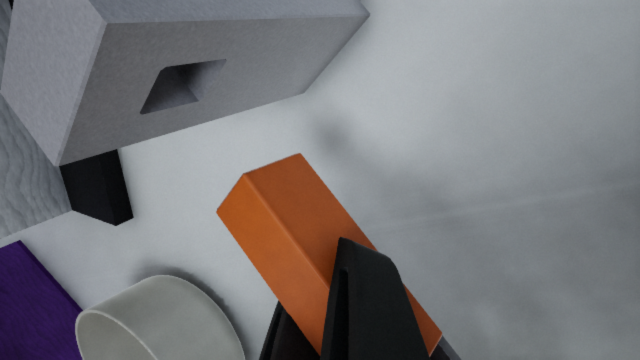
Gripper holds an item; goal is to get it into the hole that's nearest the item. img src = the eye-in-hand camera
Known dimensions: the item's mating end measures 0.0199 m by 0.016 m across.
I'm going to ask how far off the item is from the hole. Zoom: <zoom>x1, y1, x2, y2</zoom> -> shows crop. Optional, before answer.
<zoom>50, 0, 380, 330</zoom>
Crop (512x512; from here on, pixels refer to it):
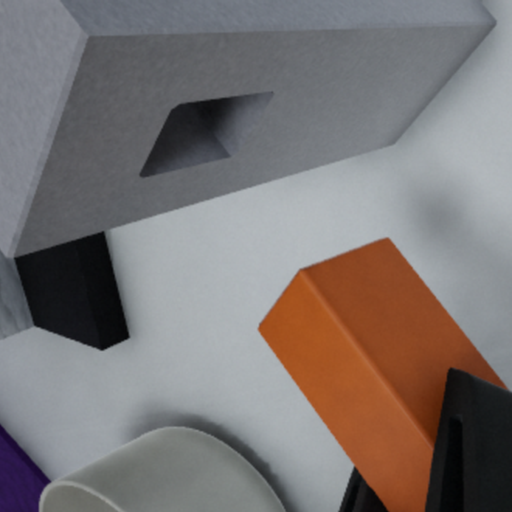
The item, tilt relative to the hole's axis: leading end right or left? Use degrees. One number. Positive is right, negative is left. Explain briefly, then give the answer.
Leading end at (322, 279)
20 mm back along its center line: (402, 384)
If it were straight, that would be at (403, 383)
The difference has a component of 2.1 px left
At about 6.8 px/mm, that's 2.1 / 6.8 = 0.3 mm
Its rear end leans asin(0.3 / 20) = 1° that way, so its leading end points right
=> 1
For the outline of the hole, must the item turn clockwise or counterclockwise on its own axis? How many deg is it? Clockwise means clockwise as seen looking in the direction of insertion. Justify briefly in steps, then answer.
Across its leading end, its midline runs from (273, 299) to (365, 262)
Matched to the hole, that would run from (273, 298) to (364, 262)
So it's rolled about 1° counterclockwise
=> 1° clockwise
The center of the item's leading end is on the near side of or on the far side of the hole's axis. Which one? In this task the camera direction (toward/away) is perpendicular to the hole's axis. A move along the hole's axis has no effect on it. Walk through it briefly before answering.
Leading end at (322, 279), hole at (208, 133)
Gap along the axis ≈ 30.9 mm
Pushed straight in, it lands at (202, 124)
Its miss has a component of 10.7 px to the near side
Scale that way ≈ 2.99 px/mm
Offset = 10.7 / 2.99 = 3.6 mm
=> near side
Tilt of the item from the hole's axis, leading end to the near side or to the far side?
far side
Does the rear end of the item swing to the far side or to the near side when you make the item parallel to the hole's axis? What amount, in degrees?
6° to the far side
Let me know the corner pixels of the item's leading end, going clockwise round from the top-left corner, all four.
(297, 266), (389, 232), (342, 289), (251, 329)
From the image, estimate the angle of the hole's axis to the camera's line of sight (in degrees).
64
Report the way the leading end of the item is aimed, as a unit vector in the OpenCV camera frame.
[-0.61, -0.77, 0.17]
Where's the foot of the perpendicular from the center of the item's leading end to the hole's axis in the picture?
(324, 282)
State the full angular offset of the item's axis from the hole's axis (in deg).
6
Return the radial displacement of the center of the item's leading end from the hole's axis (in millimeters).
3.6
